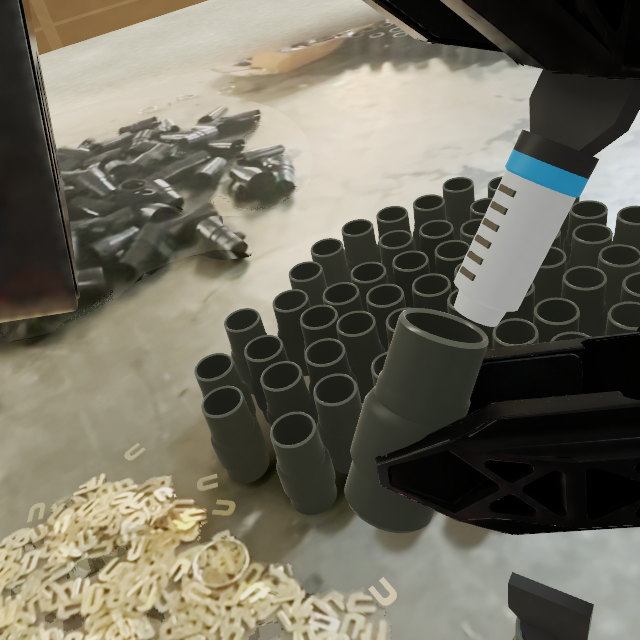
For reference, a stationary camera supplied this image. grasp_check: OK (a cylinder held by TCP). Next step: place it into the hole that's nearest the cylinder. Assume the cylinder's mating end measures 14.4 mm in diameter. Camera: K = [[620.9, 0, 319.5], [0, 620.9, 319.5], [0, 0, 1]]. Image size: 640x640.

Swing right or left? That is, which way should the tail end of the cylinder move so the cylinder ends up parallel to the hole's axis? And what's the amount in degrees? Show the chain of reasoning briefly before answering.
Leading end at (475, 315)
50 mm back along its center line: (591, 81)
If it were straight, that would be at (556, 71)
The difference has a component of 36.0 px right
At about 5.54 px/mm, that's 36.0 / 5.54 = 6.5 mm
Its tail end leans asin(6.5 / 50) = 7° that way, so its leading end points left
Final answer: 7° left

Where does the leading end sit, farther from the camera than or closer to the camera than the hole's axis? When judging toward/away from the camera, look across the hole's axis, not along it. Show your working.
Leading end at (475, 315), hole at (444, 325)
Gap along the axis ≈ 5.8 mm
Pushed straight in, it lands at (467, 339)
Its miss has a component of 7.0 px closer to the camera
Scale that way ≈ 1.29 px/mm
Offset = 7.0 / 1.29 = 5.4 mm
Final answer: closer
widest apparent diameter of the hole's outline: 82 px
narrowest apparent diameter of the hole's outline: 23 px
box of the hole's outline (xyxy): [405, 309, 484, 342]
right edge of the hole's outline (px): (484, 337)
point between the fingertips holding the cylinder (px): (614, 55)
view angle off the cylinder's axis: 75°
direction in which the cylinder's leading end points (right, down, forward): [-0.34, 0.87, 0.36]
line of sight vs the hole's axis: 74°
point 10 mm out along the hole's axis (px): (457, 284)
